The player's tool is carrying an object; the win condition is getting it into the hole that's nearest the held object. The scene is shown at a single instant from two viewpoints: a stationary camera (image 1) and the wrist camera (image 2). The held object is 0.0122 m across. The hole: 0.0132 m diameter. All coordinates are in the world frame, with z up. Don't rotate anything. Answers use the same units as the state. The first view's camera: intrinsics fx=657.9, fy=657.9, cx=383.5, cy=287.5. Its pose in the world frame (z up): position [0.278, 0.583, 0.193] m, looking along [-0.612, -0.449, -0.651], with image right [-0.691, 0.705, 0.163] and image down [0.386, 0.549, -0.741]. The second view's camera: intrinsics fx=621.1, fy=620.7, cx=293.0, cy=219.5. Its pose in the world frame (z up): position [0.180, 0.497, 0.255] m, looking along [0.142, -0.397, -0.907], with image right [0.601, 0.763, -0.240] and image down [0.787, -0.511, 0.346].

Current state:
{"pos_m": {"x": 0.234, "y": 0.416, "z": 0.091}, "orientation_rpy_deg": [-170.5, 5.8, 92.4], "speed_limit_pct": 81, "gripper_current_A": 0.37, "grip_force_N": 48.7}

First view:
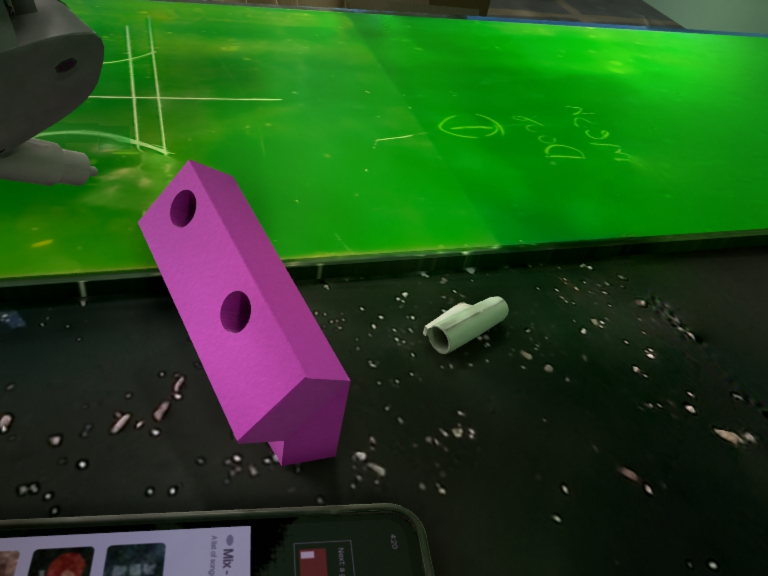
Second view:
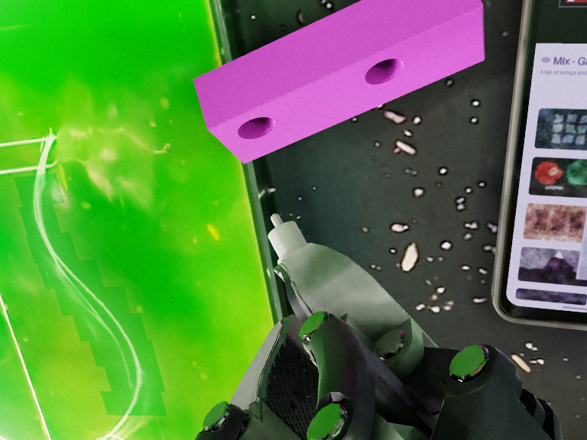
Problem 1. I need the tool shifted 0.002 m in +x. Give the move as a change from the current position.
{"x": 0.002, "y": 0.000, "z": 0.000}
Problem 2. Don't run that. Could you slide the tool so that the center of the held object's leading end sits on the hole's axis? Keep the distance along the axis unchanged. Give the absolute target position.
{"x": 0.235, "y": 0.419, "z": 0.089}
